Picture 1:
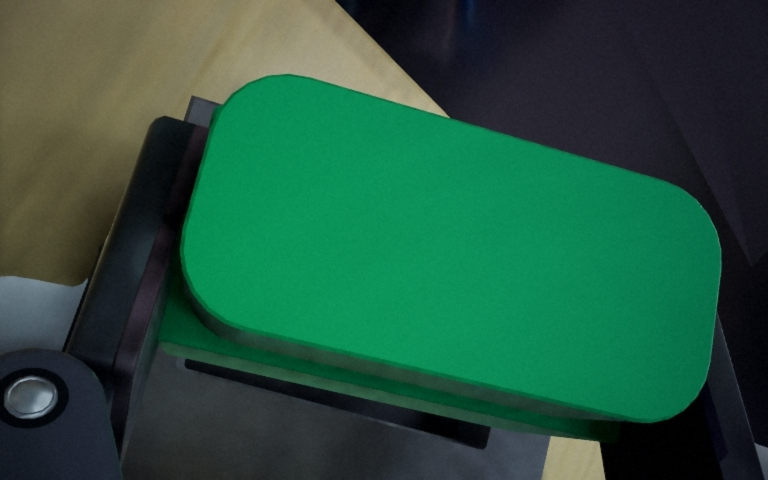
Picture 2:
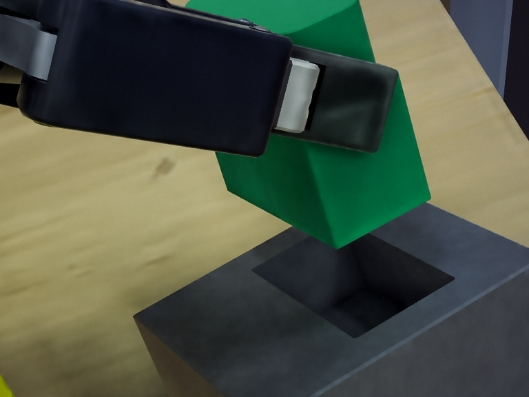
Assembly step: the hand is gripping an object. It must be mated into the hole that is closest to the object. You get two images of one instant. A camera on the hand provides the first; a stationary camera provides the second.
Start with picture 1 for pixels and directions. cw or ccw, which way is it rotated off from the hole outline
ccw
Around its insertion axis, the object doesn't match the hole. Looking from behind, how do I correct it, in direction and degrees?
Clockwise by 2°
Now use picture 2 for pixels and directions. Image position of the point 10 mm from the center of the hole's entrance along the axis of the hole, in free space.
x=336, y=244
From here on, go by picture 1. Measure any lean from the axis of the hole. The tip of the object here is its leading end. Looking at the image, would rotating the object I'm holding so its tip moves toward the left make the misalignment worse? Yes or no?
Yes
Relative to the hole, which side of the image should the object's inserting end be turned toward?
Right
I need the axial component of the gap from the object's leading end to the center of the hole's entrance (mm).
24
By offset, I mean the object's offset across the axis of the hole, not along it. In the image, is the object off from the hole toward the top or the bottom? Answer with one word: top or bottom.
top
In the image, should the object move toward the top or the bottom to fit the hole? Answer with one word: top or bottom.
bottom
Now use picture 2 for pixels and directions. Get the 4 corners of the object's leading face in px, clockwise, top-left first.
x=226, y=190, x=313, y=146, x=433, y=198, x=337, y=250
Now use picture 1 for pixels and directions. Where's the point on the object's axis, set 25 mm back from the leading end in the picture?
x=398, y=288
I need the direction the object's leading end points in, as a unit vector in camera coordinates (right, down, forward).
[-0.22, 0.18, 0.96]
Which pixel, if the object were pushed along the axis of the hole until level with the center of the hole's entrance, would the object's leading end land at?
x=347, y=313
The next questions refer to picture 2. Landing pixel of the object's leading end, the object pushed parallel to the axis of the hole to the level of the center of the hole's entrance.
x=351, y=266
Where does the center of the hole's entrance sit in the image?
x=347, y=274
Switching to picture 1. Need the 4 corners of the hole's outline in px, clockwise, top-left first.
x=224, y=208, x=521, y=295, x=485, y=450, x=174, y=368
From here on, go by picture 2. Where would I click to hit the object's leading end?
x=324, y=194
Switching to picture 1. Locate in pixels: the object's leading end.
x=364, y=306
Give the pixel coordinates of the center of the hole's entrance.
x=355, y=330
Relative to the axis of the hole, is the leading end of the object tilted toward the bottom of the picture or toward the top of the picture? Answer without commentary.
down
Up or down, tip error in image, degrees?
Down 2°
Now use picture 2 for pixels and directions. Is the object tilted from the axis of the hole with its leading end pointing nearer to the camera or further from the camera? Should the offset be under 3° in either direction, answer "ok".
ok
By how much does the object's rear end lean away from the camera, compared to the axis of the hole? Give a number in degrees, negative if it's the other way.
-1
